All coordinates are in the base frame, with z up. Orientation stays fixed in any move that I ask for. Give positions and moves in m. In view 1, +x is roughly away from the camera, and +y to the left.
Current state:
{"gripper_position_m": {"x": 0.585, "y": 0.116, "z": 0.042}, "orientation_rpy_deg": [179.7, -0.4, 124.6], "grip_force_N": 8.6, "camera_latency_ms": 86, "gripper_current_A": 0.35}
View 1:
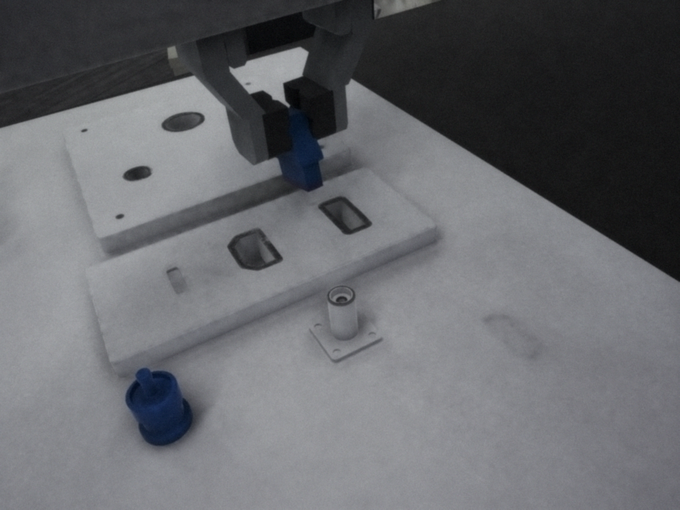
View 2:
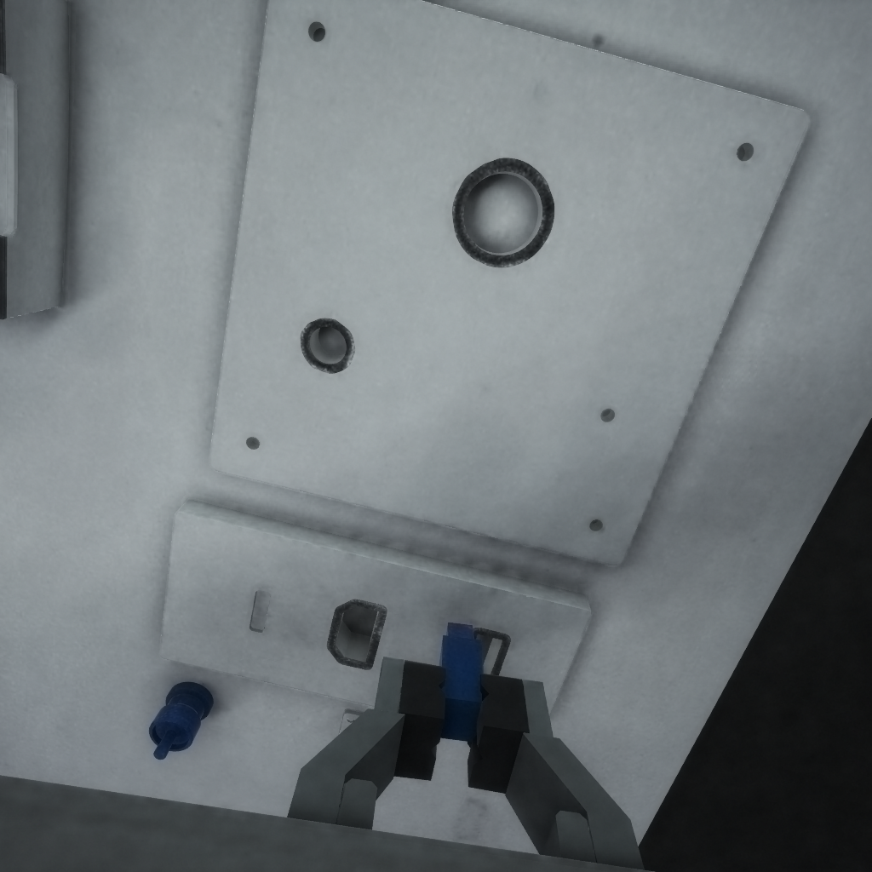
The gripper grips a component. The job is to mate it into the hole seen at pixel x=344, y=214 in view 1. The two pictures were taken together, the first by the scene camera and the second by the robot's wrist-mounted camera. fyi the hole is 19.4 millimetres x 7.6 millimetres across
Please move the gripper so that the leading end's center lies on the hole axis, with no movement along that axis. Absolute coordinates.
{"x": 0.581, "y": 0.102, "z": 0.042}
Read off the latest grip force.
8.6 N
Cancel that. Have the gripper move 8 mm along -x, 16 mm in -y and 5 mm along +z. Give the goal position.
{"x": 0.577, "y": 0.100, "z": 0.047}
